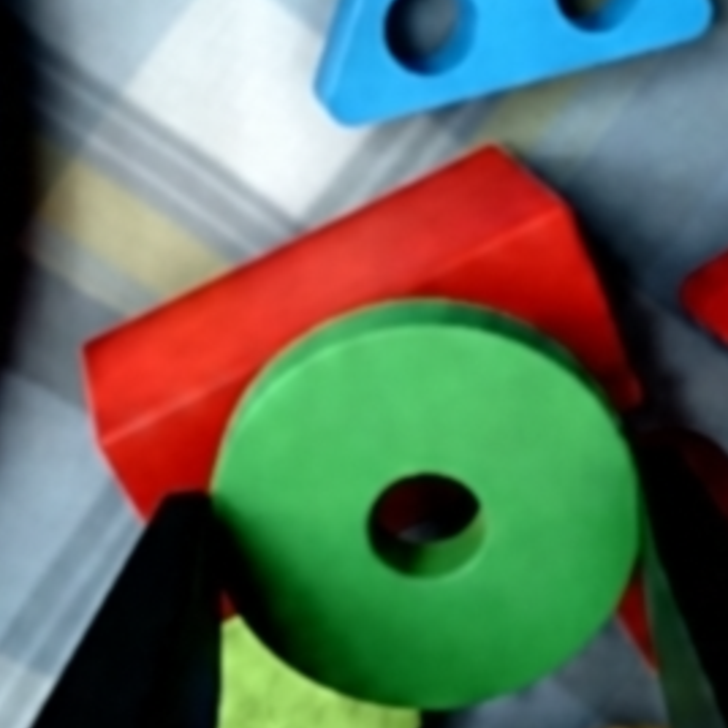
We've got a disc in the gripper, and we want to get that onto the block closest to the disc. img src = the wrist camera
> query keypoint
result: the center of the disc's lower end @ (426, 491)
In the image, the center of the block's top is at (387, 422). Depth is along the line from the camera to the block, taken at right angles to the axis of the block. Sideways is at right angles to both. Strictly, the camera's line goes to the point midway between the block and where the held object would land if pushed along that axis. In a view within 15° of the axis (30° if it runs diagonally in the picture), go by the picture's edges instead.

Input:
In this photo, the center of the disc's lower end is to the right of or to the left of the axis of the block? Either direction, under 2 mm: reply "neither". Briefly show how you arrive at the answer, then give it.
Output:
Leading end at (426, 491), block at (387, 422)
Gap along the axis ≈ 16.7 mm
Pushed straight on, it lands at (388, 424)
Its miss has a component of 0.3 px to the right
Scale that way ≈ 8.69 px/mm
Offset = 0.3 / 8.69 = 0.0 mm
Answer: neither

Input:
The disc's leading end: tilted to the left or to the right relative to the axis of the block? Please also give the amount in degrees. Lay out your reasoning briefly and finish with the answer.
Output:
Leading end at (426, 491)
10 mm back along its center line: (427, 538)
If it were straight, that would be at (453, 538)
The difference has a component of 22.8 px to the left
At about 10.08 px/mm, that's 22.8 / 10.08 = 2.3 mm
Its tail end leans asin(2.3 / 10) = 13° that way, so its leading end points to the right
Answer: 13° right

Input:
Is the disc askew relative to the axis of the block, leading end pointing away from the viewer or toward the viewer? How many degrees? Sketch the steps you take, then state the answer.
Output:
Leading end at (426, 491)
10 mm back along its center line: (427, 538)
If it were straight, that would be at (453, 538)
The difference has a component of 11.2 px toward the viewer
At about 8.36 px/mm, that's 11.2 / 8.36 = 1.3 mm
Its tail end leans asin(1.3 / 10) = 7° that way, so its leading end points away from the viewer
Answer: 7° away
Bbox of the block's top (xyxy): [90, 200, 650, 638]
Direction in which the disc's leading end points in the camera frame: [-0.05, -0.32, 0.95]
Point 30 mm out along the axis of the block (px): (460, 552)
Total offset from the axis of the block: 0.4 mm
